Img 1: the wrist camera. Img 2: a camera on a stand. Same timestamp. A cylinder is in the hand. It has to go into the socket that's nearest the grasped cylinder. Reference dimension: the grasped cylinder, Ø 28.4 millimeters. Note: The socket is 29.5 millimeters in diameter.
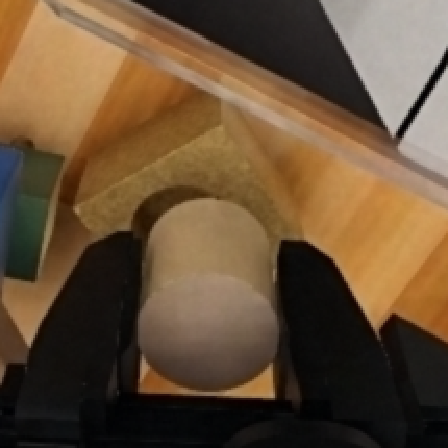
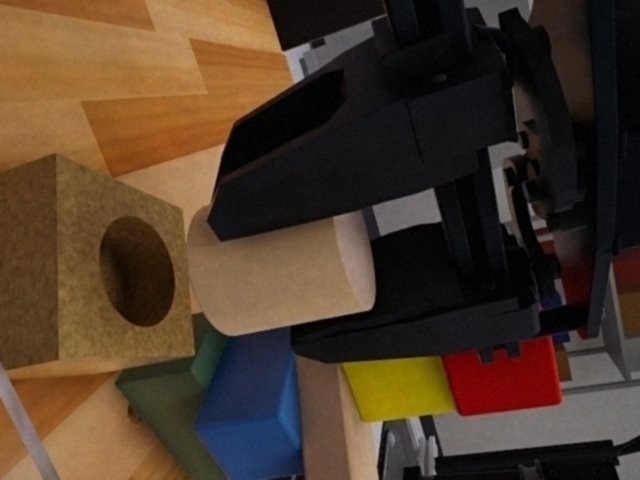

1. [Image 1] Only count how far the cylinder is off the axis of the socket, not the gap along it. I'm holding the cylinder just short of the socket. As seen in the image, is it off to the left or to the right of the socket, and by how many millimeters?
To the right, 6.3 mm
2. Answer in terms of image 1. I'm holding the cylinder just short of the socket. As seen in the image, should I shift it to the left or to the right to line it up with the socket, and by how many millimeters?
To the left, 6.3 mm
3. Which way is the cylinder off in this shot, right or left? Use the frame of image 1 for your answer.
It's off to the right.
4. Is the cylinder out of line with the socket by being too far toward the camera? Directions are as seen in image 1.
Yes
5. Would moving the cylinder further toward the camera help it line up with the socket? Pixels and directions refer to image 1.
No
